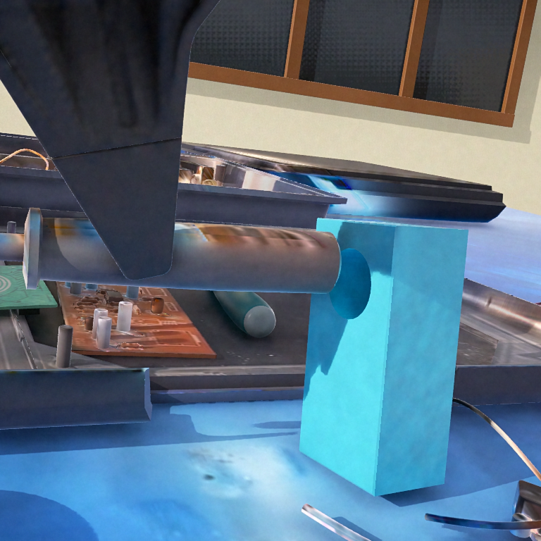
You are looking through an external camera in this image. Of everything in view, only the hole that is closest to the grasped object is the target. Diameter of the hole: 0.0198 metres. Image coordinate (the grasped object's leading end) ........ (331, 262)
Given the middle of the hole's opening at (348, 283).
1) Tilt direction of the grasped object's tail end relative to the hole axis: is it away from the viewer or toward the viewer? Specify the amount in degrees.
12° away
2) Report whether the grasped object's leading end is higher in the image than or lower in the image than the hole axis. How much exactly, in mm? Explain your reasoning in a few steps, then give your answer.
Leading end at (331, 262), hole at (348, 283)
Gap along the axis ≈ 4.7 mm
Pushed straight in, it lands at (345, 263)
Its miss has a component of 20.5 px toward the top of the picture
Scale that way ≈ 3.56 px/mm
Offset = 20.5 / 3.56 = 5.8 mm
Final answer: 5.8 mm higher
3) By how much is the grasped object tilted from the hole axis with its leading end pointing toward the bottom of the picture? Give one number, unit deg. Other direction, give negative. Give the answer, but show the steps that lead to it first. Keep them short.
Leading end at (331, 262)
50 mm back along its center line: (152, 254)
If it were straight, that would be at (164, 258)
The difference has a component of 5.0 px toward the top of the picture
At about 4.0 px/mm, that's 5.0 / 4.0 = 1.2 mm
Its tail end leans asin(1.2 / 50) = 1° that way, so its leading end points toward the bottom of the picture
Final answer: 1
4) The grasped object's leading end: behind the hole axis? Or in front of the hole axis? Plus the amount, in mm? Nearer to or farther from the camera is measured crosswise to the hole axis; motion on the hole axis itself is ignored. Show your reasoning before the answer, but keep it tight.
Leading end at (331, 262), hole at (348, 283)
Gap along the axis ≈ 4.7 mm
Pushed straight in, it lands at (345, 263)
Its miss has a component of 3.7 px away from the viewer
Scale that way ≈ 2.14 px/mm
Offset = 3.7 / 2.14 = 1.7 mm
Final answer: 1.7 mm behind
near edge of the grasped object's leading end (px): (344, 262)
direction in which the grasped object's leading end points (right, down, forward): [0.94, 0.04, 0.33]
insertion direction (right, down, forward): [0.86, 0.02, 0.51]
